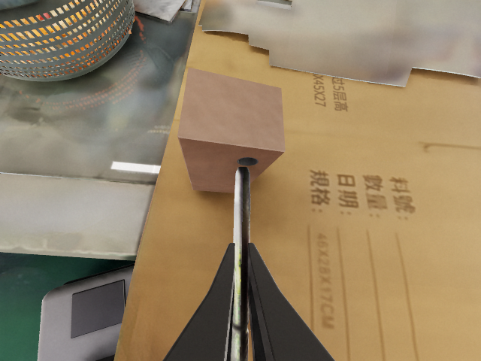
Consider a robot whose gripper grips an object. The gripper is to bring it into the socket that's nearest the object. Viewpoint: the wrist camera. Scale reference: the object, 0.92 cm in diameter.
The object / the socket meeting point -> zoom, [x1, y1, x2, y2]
[210, 150, 310, 250]
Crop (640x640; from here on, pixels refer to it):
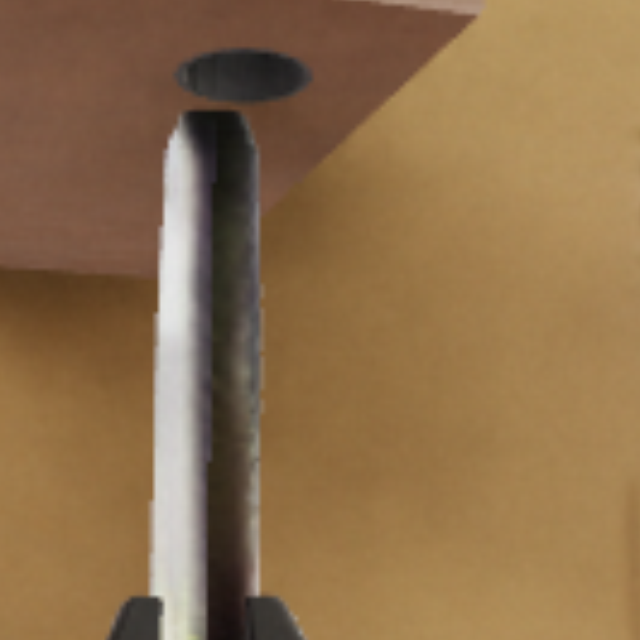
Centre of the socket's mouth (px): (243, 77)
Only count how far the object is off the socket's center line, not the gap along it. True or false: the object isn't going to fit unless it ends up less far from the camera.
True
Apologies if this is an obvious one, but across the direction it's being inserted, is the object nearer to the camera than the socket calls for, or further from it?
further
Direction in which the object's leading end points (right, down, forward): [0.02, -0.99, 0.10]
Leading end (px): (213, 109)
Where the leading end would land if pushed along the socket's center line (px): (213, 96)
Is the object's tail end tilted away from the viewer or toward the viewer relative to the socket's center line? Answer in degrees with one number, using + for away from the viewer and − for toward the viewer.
11
